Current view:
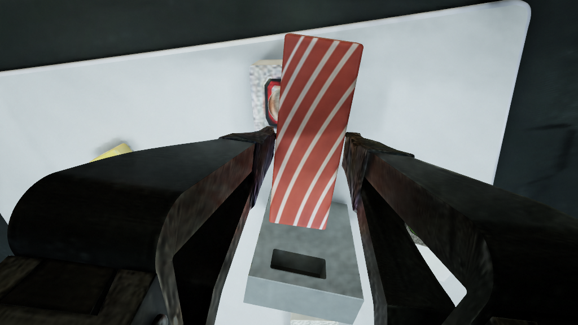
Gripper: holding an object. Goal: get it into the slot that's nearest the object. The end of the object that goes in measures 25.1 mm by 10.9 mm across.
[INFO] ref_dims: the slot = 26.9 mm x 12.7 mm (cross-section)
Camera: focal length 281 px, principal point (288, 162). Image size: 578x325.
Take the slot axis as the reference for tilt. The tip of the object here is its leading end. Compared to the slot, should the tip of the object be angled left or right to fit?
Left.

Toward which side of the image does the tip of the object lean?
Right

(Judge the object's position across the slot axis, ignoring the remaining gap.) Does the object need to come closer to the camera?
Yes.

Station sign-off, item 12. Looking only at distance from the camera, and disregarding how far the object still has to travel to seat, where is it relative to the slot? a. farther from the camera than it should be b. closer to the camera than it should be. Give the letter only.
a

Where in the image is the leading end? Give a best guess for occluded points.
(297, 219)

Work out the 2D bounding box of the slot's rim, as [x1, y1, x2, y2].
[269, 248, 326, 279]

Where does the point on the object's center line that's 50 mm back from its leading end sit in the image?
(313, 112)

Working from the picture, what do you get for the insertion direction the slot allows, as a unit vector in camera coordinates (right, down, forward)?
[-0.19, 0.87, 0.45]

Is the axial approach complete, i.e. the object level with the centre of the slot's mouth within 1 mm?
No

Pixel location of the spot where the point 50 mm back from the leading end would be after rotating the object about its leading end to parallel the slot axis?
(325, 114)

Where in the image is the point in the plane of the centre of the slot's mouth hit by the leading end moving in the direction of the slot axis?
(287, 258)

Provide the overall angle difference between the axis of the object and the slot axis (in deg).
5°
